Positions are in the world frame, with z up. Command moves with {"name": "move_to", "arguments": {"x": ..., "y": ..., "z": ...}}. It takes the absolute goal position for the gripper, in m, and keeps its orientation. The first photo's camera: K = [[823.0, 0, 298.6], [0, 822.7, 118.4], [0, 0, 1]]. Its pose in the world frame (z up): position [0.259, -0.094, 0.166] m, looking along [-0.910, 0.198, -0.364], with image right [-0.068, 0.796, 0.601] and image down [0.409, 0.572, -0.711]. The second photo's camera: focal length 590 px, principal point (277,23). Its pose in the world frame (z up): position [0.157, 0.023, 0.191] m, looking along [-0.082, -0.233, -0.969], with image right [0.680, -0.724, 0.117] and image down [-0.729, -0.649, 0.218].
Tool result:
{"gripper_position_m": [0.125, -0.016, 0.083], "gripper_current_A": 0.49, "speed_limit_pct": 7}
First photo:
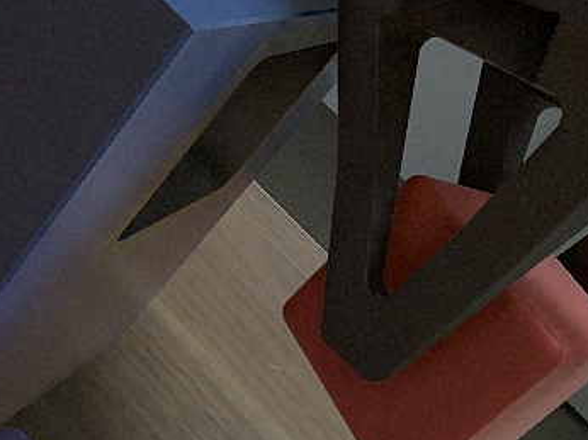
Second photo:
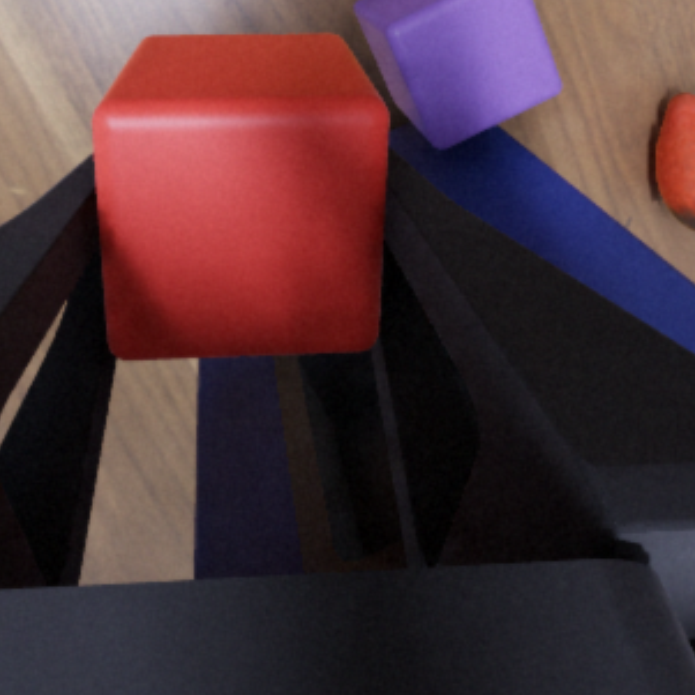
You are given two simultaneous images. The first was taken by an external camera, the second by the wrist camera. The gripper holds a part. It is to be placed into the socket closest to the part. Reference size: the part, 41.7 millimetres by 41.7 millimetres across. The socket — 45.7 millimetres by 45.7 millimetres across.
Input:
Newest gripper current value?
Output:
0.49 A
